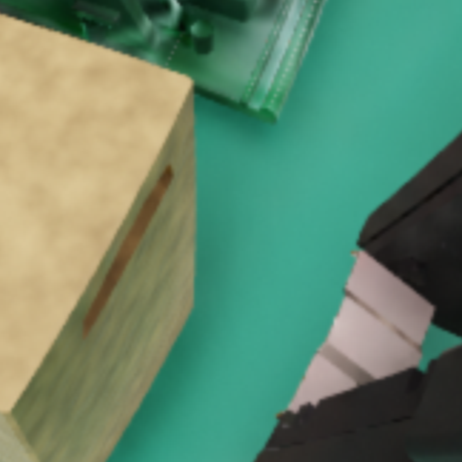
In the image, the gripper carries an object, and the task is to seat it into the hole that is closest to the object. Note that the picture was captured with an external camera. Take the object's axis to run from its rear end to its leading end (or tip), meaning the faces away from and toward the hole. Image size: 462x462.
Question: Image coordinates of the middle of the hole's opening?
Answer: (130, 244)

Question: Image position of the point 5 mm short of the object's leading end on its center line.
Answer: (362, 357)

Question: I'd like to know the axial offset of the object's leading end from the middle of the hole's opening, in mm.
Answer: 20.9 mm

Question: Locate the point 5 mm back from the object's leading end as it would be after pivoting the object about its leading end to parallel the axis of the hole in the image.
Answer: (371, 351)

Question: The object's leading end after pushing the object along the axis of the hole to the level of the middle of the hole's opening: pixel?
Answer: (128, 237)

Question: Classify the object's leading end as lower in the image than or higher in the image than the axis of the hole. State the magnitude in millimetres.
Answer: higher, 0.5 mm

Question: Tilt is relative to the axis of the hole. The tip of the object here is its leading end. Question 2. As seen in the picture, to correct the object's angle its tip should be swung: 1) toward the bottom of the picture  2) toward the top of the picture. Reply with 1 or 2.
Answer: 1

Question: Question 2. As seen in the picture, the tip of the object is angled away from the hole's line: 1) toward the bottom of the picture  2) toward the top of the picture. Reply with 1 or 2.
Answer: 2

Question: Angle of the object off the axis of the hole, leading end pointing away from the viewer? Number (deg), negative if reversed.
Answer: -23

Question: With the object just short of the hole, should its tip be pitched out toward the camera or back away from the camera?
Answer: Back away from the camera

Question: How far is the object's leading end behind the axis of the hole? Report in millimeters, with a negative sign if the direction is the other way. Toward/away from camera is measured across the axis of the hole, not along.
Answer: -1.6

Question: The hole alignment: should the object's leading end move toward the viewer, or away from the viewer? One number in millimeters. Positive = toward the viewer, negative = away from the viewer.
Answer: -1.6
